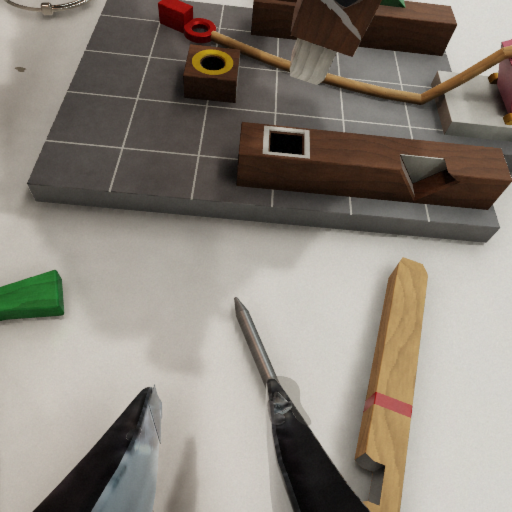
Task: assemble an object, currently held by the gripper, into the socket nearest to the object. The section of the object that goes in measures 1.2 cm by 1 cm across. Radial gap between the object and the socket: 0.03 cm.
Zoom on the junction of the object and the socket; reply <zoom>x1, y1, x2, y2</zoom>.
<zoom>170, 0, 430, 260</zoom>
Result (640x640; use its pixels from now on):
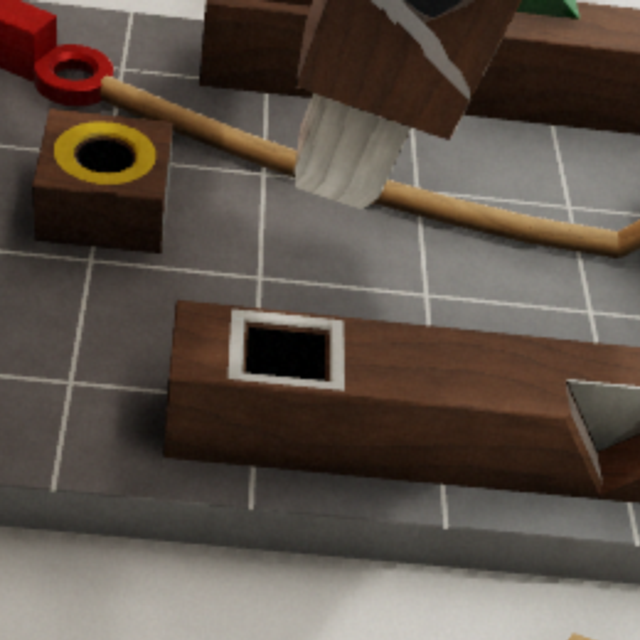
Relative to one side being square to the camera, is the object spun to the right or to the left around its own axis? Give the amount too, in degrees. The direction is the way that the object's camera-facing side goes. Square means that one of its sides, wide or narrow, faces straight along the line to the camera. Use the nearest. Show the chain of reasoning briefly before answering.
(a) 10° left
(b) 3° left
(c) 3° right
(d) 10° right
Across its bottom, its midline runs from [294, 169] to [366, 193]
Square to the camera, that would run from [295, 165] to [365, 197]
So it's rolled about 10° to the right
Final answer: d
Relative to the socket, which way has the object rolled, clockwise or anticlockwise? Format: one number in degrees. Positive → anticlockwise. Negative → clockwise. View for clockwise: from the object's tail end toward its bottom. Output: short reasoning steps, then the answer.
Across its bottom, its midline runs from [294, 169] to [366, 193]
Matched to the socket, that would run from [294, 171] to [366, 192]
So it's rolled about 5° clockwise
Final answer: -5
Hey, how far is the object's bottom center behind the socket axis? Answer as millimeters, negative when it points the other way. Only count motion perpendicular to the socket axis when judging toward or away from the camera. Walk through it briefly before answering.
Bottom at [330, 181], socket at [287, 349]
Gap along the axis ≈ 27.7 mm
Pushed straight in, it lands at [299, 335]
Its miss has a component of 15.2 px away from the viewer
Scale that way ≈ 4.39 px/mm
Offset = 15.2 / 4.39 = 3.5 mm
Final answer: 3.5
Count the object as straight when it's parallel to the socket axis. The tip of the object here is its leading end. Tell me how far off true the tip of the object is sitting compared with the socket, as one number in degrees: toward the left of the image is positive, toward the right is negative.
11°
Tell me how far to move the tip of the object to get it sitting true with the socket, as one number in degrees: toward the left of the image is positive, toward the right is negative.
-11°
